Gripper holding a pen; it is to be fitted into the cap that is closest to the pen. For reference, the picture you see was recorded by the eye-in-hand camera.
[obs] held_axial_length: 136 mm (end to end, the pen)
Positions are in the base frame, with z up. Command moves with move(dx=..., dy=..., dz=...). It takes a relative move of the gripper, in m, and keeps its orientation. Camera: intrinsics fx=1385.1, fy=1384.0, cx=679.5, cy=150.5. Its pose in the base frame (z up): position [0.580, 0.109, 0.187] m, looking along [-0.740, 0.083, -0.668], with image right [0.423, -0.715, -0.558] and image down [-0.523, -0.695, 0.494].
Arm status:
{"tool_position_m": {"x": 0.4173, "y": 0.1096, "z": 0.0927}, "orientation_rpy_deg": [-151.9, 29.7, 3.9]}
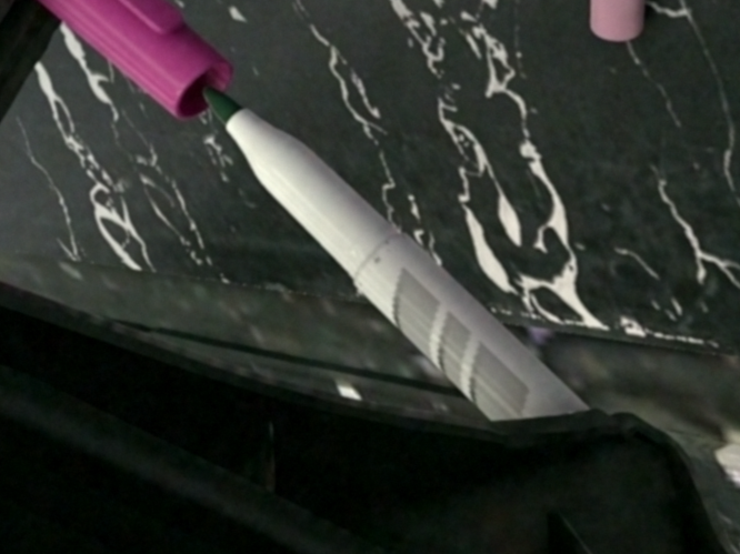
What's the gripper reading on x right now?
0.4173 m
